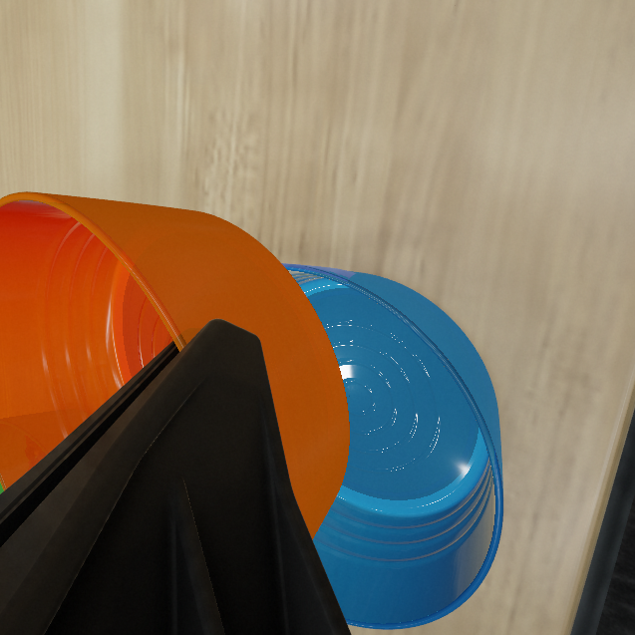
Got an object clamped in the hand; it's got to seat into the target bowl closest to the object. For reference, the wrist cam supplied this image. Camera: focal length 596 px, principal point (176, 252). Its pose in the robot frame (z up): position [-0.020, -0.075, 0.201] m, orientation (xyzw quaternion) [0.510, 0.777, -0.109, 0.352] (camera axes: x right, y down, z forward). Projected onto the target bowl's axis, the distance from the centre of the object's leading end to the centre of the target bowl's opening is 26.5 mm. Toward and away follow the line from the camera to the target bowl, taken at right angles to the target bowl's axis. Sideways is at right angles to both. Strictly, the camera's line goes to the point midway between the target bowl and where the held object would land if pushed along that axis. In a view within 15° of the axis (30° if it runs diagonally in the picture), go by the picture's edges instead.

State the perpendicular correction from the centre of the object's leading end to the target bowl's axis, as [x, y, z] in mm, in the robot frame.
[25.0, 23.4, 0.0]
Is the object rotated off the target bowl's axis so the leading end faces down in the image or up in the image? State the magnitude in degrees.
3.3° down
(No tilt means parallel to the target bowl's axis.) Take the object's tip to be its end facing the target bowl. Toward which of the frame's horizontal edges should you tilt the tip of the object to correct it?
Toward the top edge
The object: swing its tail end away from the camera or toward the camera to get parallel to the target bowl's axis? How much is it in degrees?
7.7° toward
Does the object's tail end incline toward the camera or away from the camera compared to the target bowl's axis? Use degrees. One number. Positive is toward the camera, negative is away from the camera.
-7.7
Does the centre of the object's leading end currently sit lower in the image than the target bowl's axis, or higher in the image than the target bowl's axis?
Higher
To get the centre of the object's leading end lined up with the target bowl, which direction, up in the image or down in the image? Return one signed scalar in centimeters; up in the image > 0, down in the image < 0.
-3.21
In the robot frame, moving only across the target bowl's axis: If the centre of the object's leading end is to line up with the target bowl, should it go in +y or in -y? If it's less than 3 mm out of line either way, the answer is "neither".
+y
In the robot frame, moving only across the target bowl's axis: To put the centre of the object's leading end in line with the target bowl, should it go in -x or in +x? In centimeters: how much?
2.50 cm +x
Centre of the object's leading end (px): (210, 371)
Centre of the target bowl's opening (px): (295, 446)
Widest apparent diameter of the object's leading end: 341 px
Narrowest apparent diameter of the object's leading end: 207 px
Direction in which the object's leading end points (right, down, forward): [0.75, -0.22, 0.62]
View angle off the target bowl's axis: 41.8°
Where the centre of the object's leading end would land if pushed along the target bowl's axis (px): (260, 344)
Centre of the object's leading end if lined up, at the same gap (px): (248, 485)
